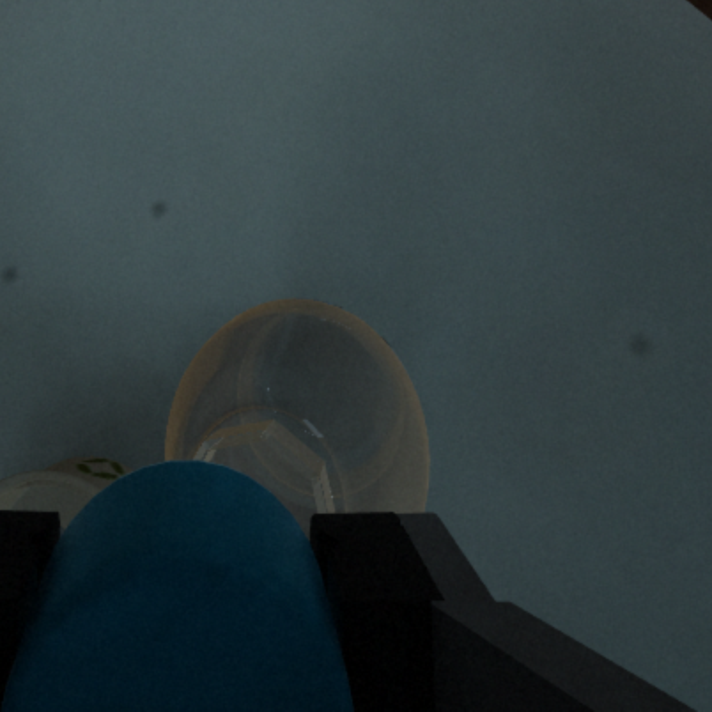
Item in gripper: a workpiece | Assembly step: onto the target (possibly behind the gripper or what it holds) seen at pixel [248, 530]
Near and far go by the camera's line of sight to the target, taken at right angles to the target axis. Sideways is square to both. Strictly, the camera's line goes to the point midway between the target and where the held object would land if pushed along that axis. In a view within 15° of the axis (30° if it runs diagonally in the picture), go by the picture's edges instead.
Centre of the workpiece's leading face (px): (182, 607)
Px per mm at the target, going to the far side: 7.7
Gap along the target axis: 26.4 mm
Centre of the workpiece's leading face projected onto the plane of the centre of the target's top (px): (229, 530)
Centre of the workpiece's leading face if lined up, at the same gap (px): (208, 608)
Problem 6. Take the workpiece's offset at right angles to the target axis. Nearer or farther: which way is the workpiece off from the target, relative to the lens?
Farther
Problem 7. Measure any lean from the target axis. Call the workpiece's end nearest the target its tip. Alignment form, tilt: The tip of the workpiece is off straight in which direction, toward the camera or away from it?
The tip is off straight by 8° toward the camera.
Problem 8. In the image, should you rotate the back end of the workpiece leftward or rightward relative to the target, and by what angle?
Leftward, 22°
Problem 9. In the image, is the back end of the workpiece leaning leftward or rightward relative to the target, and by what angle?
Rightward, 22°
